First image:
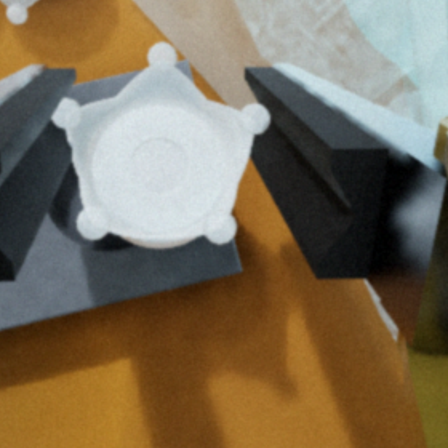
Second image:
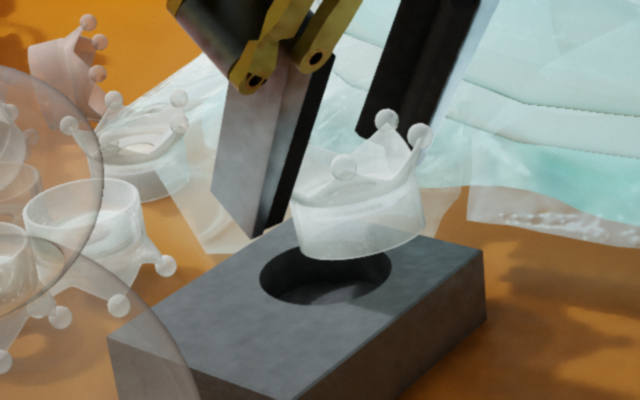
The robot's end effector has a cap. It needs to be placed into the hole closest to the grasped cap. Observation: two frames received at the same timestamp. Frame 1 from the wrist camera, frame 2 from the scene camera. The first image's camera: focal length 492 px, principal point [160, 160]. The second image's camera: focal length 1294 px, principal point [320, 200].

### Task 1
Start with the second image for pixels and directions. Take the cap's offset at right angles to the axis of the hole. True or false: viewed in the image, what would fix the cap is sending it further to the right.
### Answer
False
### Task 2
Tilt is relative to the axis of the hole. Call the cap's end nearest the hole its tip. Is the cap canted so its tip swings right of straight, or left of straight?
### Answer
Right
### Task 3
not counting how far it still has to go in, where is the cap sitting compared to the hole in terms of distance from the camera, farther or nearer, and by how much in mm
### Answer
farther, 9 mm
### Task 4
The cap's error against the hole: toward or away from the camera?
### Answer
Away
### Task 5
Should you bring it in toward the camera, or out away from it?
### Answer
In toward the camera
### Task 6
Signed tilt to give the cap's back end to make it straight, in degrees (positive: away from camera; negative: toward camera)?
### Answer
-9°
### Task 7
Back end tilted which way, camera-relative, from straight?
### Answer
Away from the camera.
